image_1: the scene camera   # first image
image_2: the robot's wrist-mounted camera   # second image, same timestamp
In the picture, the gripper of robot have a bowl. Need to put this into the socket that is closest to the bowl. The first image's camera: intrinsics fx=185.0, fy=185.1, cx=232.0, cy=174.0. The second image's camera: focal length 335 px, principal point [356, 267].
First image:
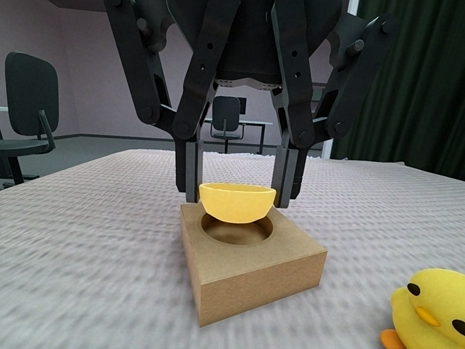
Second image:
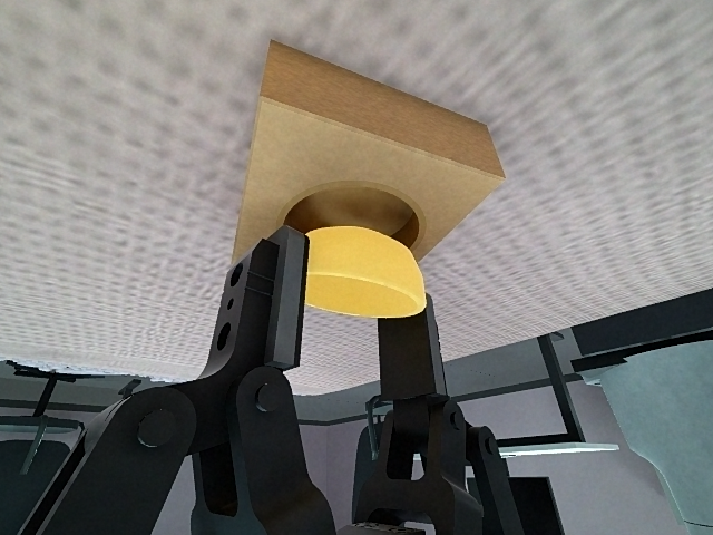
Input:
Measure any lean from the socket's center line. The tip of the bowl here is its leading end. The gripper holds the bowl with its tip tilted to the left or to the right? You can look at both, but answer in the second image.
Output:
The tip is tilted to the right.

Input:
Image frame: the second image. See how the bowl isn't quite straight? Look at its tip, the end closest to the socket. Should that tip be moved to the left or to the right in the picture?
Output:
Left

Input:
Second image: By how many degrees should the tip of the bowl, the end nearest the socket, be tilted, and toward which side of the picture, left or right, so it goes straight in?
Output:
11° to the left

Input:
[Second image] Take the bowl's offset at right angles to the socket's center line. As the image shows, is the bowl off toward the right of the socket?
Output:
Yes

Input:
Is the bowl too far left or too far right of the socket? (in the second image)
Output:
right

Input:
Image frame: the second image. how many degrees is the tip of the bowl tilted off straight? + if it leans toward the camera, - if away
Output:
+11°
